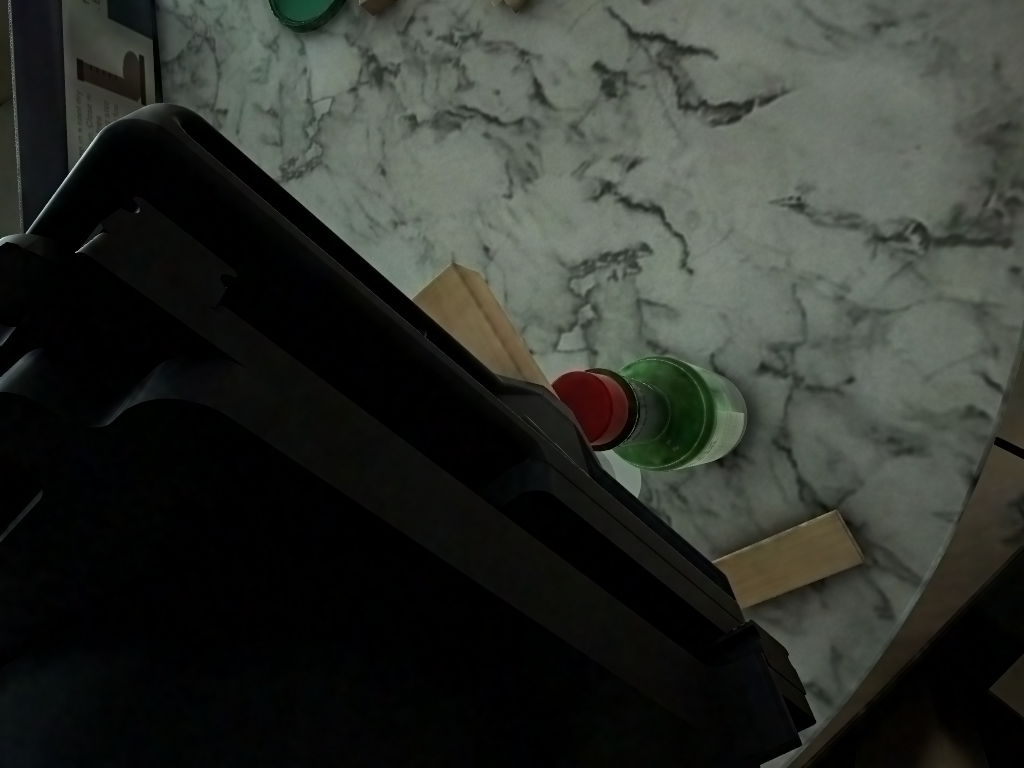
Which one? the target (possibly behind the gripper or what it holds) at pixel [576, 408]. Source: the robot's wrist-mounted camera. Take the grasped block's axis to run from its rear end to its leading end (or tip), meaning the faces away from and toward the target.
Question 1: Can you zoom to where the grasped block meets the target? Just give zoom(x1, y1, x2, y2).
zoom(350, 230, 730, 610)
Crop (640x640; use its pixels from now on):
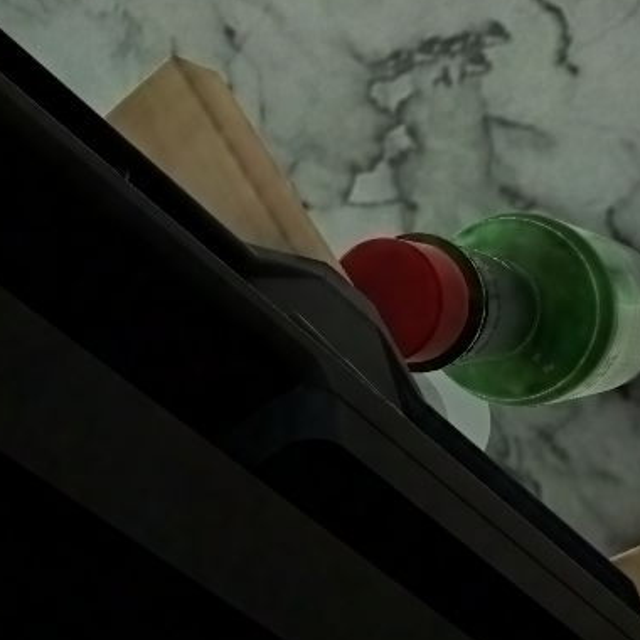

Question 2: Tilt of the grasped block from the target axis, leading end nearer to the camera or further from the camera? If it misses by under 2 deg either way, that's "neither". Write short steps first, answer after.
Leading end at (274, 296)
10 mm back along its center line: (245, 295)
If it were straight, that would be at (244, 294)
The difference has a component of 0.6 px nearer to the camera
At about 5.7 px/mm, that's 0.6 / 5.7 = 0.1 mm
Its rear end leans asin(0.1 / 10) = 1° that way, so its leading end points further from the camera
=> neither

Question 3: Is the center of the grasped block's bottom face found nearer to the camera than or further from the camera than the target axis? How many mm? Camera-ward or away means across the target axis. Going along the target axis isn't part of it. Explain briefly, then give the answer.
Leading end at (274, 296), target at (380, 300)
Gap along the axis ≈ 26.0 mm
Pushed straight on, it lands at (340, 300)
Its miss has a component of 39.8 px further from the camera
Scale that way ≈ 5.12 px/mm
Offset = 39.8 / 5.12 = 7.8 mm
=> Further, 7.8 mm
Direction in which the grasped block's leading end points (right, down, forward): [0.45, 0.05, 0.89]
